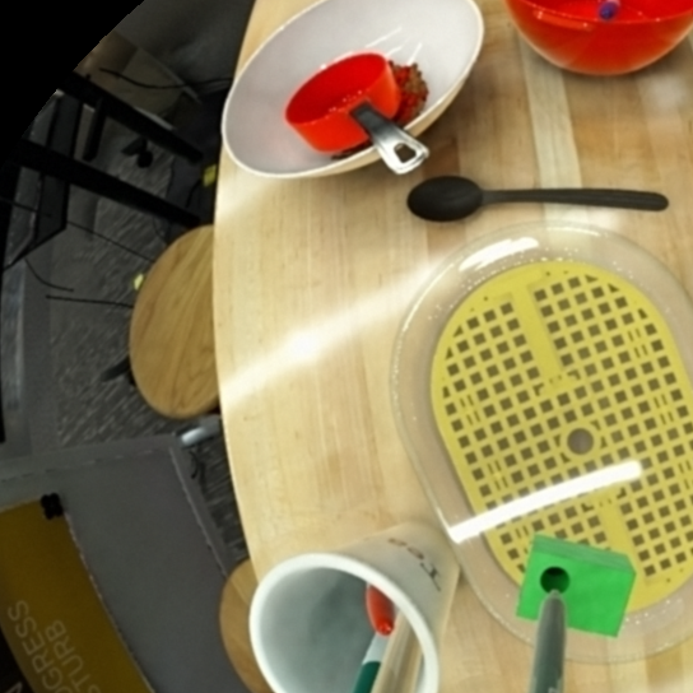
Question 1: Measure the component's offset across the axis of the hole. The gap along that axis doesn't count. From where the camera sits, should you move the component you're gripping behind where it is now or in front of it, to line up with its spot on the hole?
In front
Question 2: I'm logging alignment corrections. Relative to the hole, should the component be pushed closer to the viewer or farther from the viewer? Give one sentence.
It should be pushed closer to the viewer.
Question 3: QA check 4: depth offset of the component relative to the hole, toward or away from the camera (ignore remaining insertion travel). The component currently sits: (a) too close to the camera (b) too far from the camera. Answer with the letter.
b
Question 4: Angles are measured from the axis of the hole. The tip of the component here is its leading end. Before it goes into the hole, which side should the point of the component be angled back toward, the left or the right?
It should be angled back toward the left.
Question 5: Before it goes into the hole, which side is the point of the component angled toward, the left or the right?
It's angled toward the right.
